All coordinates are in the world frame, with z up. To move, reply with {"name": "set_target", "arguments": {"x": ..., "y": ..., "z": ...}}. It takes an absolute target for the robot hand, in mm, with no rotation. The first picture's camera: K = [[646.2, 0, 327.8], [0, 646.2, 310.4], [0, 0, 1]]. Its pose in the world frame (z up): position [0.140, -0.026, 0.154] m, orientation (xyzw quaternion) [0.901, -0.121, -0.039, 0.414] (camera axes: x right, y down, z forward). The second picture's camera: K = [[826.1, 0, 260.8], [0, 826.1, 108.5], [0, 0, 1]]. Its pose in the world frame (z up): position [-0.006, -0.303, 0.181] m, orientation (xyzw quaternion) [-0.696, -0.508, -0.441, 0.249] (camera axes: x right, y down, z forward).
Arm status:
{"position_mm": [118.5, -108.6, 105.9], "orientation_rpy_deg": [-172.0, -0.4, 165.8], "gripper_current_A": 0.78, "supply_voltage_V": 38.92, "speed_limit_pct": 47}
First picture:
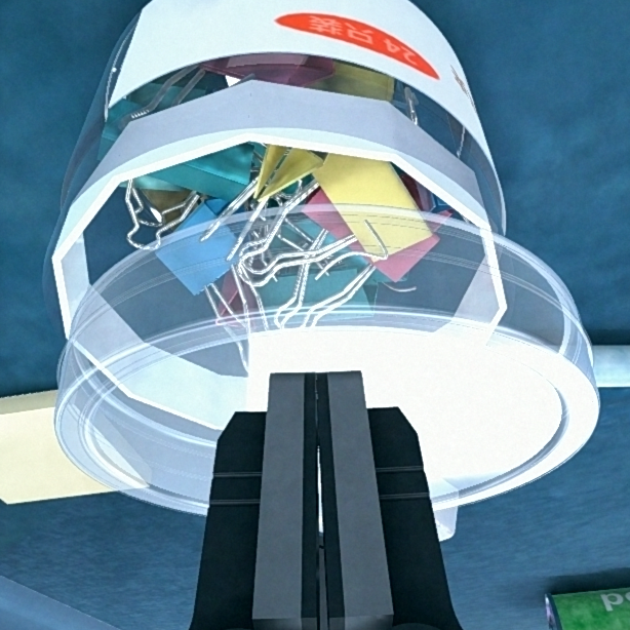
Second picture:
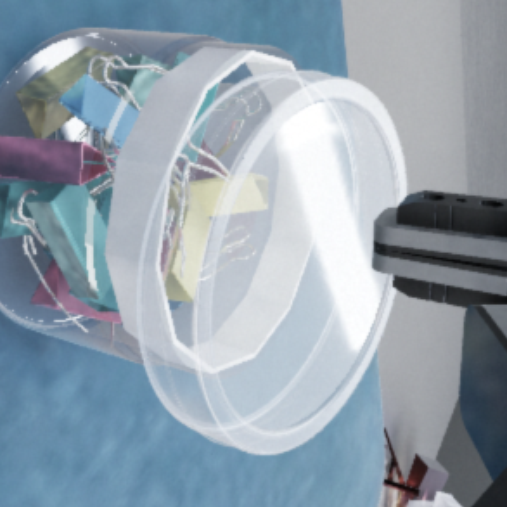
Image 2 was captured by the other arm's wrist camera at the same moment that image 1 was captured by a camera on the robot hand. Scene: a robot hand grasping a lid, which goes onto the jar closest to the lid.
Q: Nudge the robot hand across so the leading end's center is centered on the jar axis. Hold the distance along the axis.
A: {"name": "set_target", "arguments": {"x": 111.6, "y": -100.8, "z": 105.9}}
